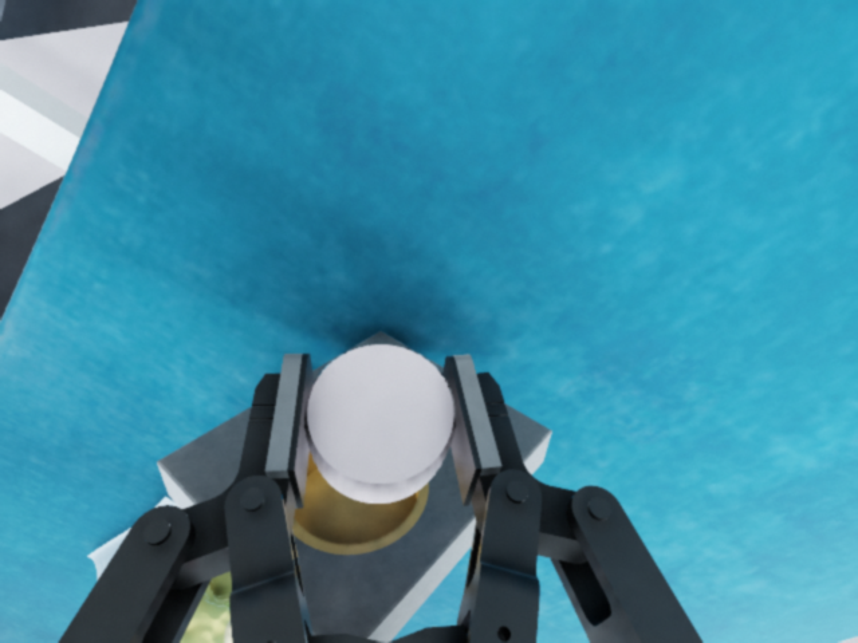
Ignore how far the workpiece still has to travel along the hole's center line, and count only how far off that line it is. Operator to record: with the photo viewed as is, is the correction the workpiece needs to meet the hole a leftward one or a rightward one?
Leftward
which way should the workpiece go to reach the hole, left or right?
left
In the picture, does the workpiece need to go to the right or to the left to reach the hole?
It needs to go to the left.
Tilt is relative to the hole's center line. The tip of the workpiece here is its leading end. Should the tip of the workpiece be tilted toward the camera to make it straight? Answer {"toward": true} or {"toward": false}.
{"toward": true}
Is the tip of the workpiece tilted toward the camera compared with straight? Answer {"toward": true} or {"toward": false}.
{"toward": false}
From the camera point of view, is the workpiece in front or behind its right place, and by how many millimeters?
In front, 11.7 mm
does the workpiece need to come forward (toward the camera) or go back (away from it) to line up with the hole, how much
back, 11.7 mm
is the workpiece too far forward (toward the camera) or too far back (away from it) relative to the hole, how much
too far forward, 11.7 mm
